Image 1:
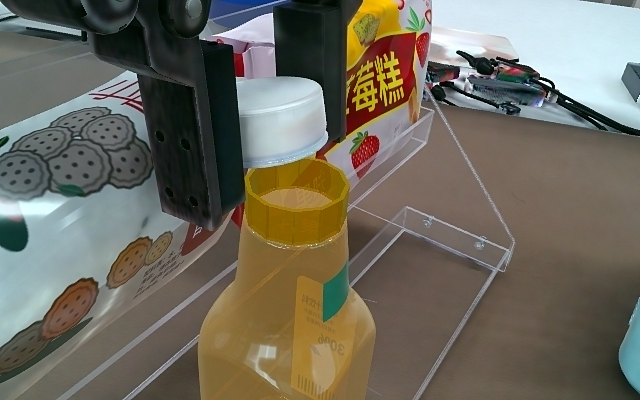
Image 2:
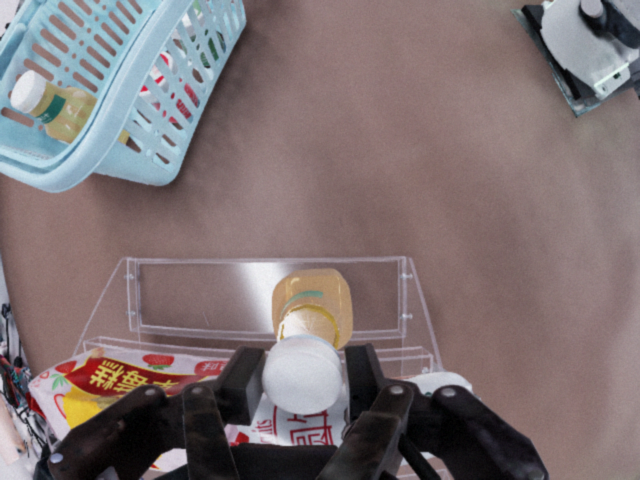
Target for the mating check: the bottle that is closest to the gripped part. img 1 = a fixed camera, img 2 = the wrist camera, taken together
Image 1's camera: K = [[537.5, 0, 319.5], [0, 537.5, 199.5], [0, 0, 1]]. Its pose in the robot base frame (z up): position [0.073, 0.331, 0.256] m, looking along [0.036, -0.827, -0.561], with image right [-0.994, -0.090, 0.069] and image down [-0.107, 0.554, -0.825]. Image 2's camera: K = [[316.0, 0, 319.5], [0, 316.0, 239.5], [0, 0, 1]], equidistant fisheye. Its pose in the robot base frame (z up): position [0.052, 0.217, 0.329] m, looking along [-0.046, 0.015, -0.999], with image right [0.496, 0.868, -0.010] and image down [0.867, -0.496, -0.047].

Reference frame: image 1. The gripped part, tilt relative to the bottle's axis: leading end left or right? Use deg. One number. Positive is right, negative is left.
9.3
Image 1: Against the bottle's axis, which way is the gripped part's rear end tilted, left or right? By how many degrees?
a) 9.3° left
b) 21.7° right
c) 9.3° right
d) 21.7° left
a
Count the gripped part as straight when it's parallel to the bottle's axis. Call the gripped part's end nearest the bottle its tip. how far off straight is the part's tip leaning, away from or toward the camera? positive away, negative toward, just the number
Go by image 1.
-7.6°
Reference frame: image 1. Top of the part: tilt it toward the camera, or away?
Toward
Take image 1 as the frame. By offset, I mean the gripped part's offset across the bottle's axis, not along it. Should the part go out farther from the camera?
No
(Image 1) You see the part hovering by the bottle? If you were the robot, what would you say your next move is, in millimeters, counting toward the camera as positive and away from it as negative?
+9.9 mm
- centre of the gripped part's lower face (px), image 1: [267, 143]
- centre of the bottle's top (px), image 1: [297, 181]
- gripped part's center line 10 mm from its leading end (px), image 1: [262, 114]
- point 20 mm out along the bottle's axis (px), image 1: [300, 123]
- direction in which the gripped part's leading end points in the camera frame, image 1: [0.10, 0.89, 0.45]
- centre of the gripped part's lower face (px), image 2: [303, 367]
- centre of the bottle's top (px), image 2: [308, 338]
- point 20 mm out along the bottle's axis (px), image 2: [306, 349]
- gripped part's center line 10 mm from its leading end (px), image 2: [302, 377]
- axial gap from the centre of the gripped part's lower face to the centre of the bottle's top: 7.5 mm
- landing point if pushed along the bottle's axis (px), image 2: [304, 362]
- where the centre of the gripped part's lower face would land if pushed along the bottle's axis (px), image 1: [267, 164]
